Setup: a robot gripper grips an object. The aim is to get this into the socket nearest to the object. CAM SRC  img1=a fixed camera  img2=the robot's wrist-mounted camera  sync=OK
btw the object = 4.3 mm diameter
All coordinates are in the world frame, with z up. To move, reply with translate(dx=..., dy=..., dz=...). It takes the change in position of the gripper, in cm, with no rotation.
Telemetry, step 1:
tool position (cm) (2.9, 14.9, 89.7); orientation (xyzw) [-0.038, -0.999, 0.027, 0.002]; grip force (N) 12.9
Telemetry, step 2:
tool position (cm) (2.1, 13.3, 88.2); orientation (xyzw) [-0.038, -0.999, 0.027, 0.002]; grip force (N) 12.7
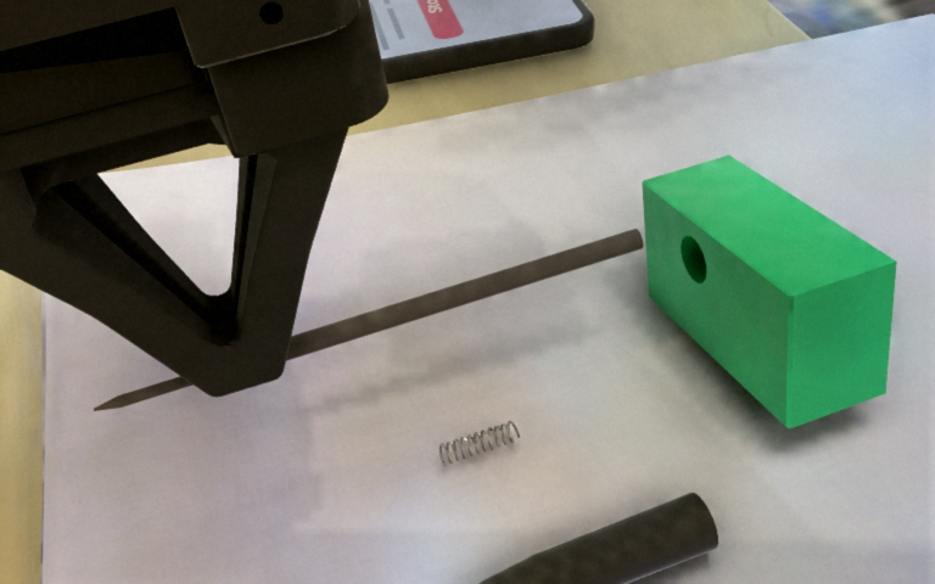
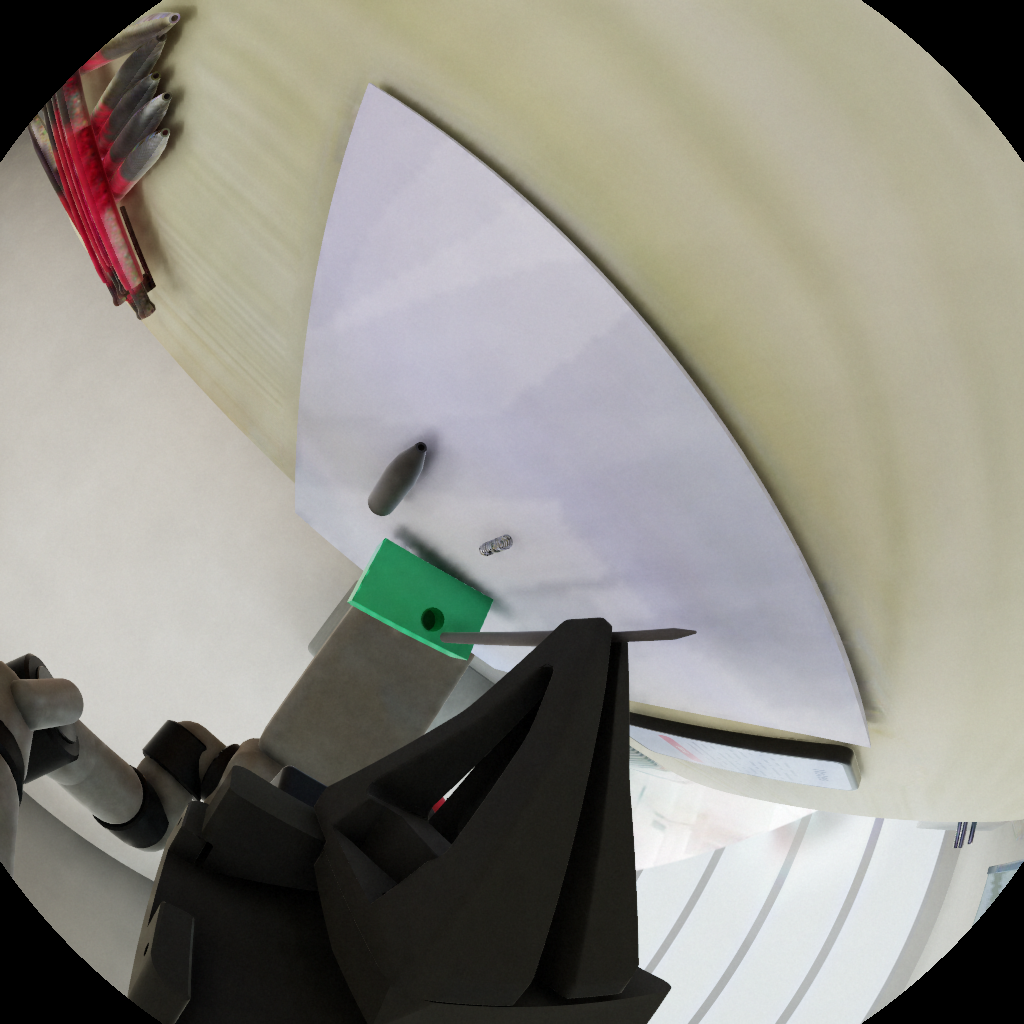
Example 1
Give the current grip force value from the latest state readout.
12.7 N
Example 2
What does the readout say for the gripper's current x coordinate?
2.1
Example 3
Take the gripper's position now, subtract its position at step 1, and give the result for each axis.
(-0.8, -1.6, -1.5)
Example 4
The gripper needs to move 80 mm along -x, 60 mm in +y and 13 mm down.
translate(dx=-8.0, dy=6.0, dz=-1.3)
